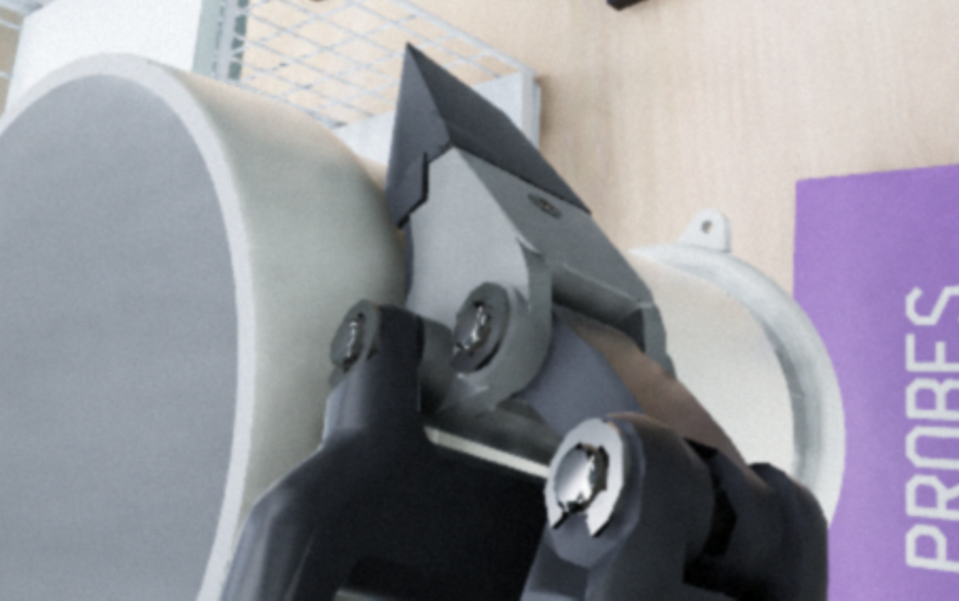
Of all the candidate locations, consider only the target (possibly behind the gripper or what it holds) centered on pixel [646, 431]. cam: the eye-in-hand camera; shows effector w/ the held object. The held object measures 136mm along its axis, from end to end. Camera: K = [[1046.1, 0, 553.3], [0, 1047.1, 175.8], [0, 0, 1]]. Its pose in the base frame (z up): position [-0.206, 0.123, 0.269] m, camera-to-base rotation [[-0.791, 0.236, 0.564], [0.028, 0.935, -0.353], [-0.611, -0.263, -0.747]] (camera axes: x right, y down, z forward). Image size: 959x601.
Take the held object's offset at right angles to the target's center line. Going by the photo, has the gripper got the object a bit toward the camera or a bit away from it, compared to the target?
A bit toward the camera, 9.6 mm.
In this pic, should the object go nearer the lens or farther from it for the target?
Farther
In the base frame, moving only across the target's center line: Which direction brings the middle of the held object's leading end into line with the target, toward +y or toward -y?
-y
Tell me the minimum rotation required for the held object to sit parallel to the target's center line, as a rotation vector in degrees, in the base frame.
[4, -1, 0]
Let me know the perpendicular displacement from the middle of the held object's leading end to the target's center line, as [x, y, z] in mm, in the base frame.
[9.7, -0.8, 0.0]
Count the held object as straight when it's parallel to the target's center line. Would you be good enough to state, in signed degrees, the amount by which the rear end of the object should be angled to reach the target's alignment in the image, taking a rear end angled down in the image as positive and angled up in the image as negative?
-4°
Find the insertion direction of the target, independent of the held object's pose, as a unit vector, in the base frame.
[0.00, 0.00, -1.00]
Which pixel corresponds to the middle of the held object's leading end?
(653,426)
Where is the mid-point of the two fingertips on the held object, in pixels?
(254,367)
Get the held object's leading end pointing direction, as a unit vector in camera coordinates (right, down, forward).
[0.62, 0.19, 0.76]
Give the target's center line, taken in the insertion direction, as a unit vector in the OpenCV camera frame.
[0.61, 0.26, 0.75]
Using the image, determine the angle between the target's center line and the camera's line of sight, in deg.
33
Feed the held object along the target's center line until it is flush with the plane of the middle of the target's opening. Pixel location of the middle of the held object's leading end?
(682,430)
